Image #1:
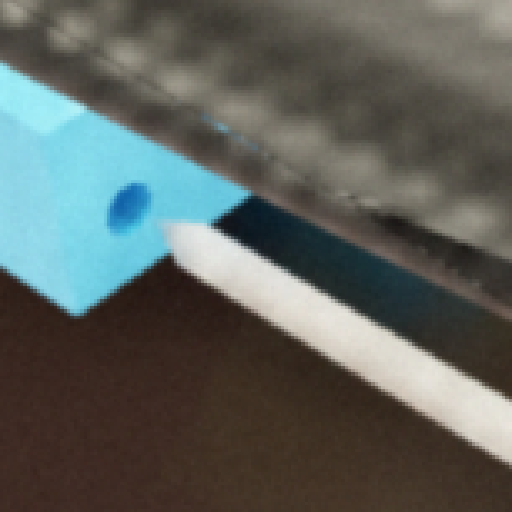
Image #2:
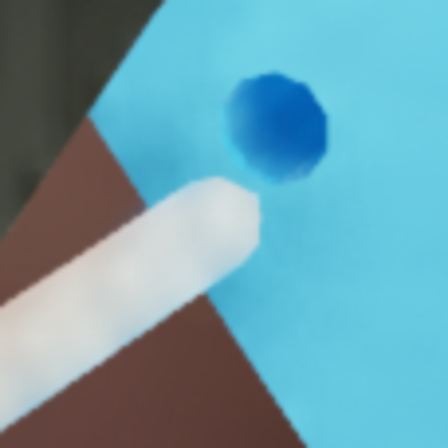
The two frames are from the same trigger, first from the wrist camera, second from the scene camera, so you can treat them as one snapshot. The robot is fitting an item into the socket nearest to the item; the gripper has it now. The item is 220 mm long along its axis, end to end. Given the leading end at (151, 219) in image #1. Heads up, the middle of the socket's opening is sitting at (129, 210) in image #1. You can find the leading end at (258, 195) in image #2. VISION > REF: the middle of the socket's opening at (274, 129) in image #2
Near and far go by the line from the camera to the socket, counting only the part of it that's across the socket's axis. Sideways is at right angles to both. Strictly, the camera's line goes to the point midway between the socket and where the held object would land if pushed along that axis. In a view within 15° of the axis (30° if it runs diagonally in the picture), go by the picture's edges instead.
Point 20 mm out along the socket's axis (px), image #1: (275, 295)
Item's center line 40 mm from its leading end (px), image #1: (454, 400)
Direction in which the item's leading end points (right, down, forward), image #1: [-0.76, -0.30, 0.57]
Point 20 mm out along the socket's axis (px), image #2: (134, 232)
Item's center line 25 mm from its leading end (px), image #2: (76, 317)
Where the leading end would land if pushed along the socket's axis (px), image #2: (259, 194)
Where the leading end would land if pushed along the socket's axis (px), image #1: (150, 218)
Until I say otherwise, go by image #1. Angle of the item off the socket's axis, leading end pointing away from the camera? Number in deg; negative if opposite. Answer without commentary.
1
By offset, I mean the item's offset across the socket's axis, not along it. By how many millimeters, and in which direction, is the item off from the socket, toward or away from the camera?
3.6 mm away from the camera
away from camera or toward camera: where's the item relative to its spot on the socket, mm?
away from camera, 3.6 mm
